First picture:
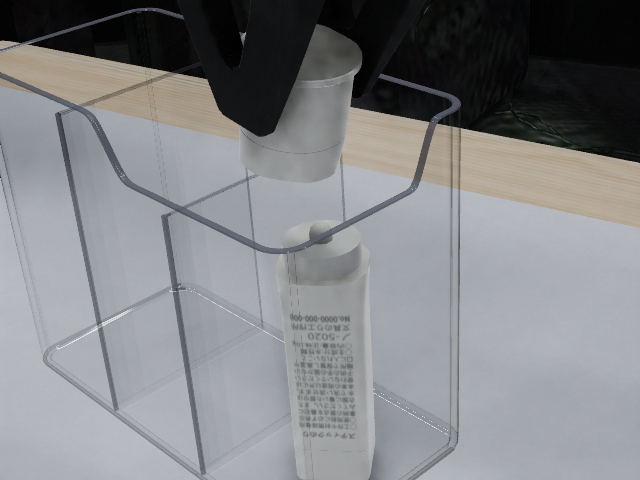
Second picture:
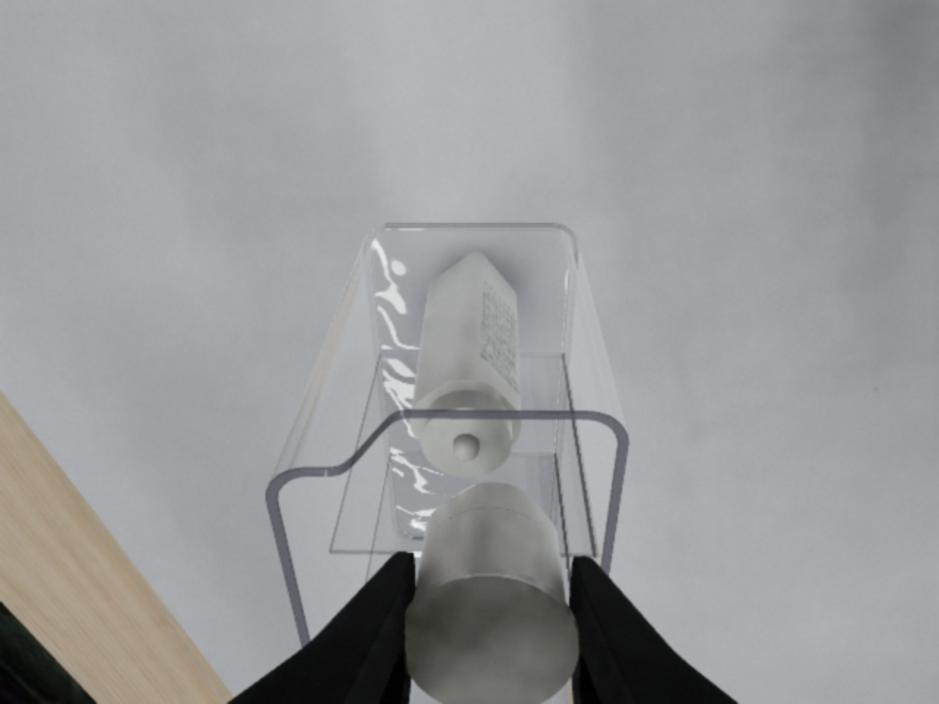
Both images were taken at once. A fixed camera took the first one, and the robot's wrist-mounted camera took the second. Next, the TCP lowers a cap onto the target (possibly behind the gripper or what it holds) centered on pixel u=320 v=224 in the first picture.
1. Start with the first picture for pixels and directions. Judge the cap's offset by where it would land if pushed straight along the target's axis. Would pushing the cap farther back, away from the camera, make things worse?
No
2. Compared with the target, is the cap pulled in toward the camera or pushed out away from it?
Pulled in
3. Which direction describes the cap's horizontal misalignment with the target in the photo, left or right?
Left
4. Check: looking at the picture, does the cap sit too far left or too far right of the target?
Too far left
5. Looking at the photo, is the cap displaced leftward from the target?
Yes
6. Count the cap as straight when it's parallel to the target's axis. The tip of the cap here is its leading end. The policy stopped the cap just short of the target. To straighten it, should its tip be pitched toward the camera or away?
Its tip should be pitched toward the camera.
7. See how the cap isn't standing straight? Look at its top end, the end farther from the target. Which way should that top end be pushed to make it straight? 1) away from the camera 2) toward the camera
1
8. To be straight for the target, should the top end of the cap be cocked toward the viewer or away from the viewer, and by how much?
Away from the viewer, 9°
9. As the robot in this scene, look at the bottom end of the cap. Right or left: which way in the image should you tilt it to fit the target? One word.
right
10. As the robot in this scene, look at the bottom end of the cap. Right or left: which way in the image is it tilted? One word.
left
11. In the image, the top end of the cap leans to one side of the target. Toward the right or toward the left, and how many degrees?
Toward the right, 8°
